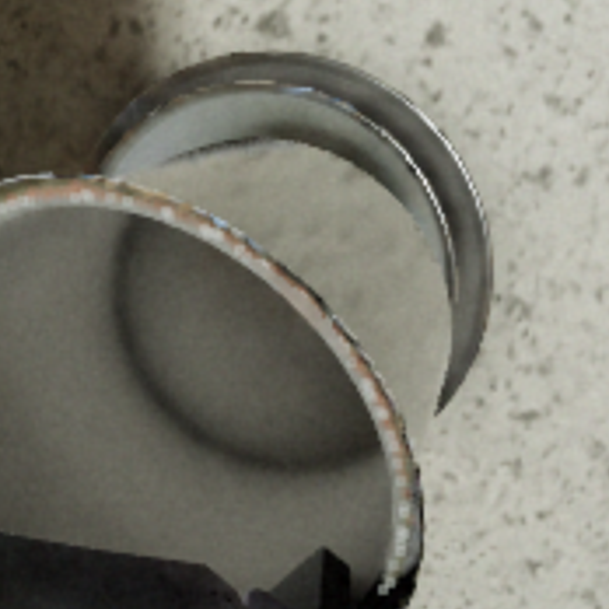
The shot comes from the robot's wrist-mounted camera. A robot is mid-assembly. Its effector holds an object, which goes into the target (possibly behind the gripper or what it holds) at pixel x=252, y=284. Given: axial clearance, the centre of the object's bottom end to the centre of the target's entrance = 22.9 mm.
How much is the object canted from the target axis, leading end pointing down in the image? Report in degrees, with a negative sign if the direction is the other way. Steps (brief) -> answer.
Leading end at (271, 314)
50 mm back along its center line: (185, 404)
If it were straight, that would be at (213, 375)
The difference has a component of 33.0 px down in the image
At about 4.85 px/mm, that's 33.0 / 4.85 = 6.8 mm
Its back end leans asin(6.8 / 50) = 8° that way, so its leading end points up in the image
Answer: -8

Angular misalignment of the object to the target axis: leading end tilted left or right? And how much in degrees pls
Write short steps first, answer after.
Leading end at (271, 314)
50 mm back along its center line: (185, 404)
If it were straight, that would be at (213, 375)
The difference has a component of 30.9 px left
At about 5.01 px/mm, that's 30.9 / 5.01 = 6.2 mm
Its back end leans asin(6.2 / 50) = 7° that way, so its leading end points right
Answer: Right, 7 degrees
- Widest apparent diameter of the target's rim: 379 px
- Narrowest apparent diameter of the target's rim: 357 px
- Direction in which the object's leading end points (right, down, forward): [0.33, -0.14, 0.93]
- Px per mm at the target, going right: 3.5
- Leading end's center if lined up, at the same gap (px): (230, 302)
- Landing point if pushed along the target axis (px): (290, 294)
